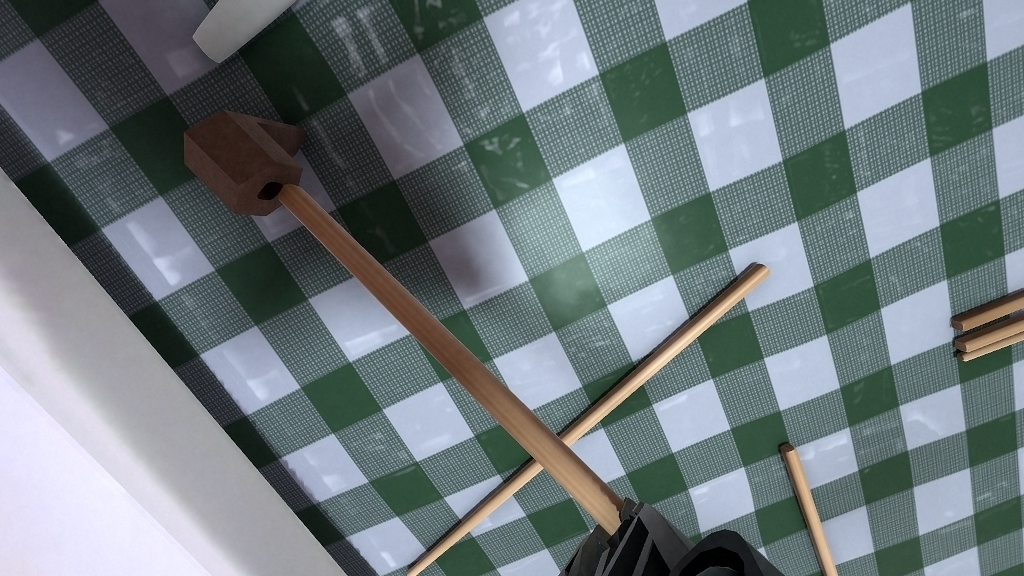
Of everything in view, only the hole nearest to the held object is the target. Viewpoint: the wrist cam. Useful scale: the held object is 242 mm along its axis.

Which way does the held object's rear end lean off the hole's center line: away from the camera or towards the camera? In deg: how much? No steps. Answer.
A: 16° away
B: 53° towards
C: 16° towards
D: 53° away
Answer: C

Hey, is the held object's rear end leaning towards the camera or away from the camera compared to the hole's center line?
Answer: Towards

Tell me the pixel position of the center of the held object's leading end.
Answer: (288, 192)

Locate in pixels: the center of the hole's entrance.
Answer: (270, 191)

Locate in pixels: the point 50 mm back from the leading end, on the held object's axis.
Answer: (399, 302)

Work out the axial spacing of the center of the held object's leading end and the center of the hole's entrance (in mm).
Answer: 4 mm

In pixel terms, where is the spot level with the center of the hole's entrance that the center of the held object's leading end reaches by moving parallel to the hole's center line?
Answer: (279, 183)

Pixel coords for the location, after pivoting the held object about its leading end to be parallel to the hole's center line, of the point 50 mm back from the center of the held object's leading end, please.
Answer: (410, 313)
